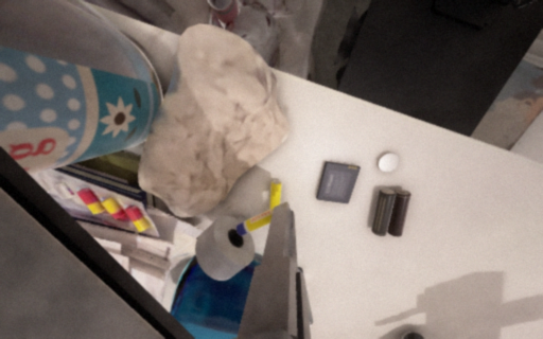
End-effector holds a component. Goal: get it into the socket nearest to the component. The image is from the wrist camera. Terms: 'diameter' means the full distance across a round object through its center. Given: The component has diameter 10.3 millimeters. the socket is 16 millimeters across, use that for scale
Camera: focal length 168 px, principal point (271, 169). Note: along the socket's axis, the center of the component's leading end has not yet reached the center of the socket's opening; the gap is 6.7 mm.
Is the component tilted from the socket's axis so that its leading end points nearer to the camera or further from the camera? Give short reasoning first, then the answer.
If it were straight, the component would be seen about 55° from end-on
It's seen about 64° from end-on
Its tail end leans 64 - 55 = 9° further from the camera, so its leading end points nearer to the camera
Answer: Nearer
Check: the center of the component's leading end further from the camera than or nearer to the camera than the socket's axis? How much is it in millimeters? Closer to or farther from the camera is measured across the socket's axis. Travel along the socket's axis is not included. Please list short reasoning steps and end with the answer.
Leading end at (237, 231), socket at (235, 238)
Gap along the axis ≈ 6.7 mm
Pushed straight in, it lands at (232, 235)
Its miss has a component of 1.1 px nearer to the camera
Scale that way ≈ 0.73 px/mm
Offset = 1.1 / 0.73 = 1.5 mm
Answer: Nearer, 1.5 mm
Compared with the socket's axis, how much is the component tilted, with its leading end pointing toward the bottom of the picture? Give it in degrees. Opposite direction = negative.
-15
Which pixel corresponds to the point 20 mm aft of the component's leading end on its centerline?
(257, 221)
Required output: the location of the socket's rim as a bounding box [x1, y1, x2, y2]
[228, 229, 242, 246]
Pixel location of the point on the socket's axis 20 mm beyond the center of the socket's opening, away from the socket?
(251, 225)
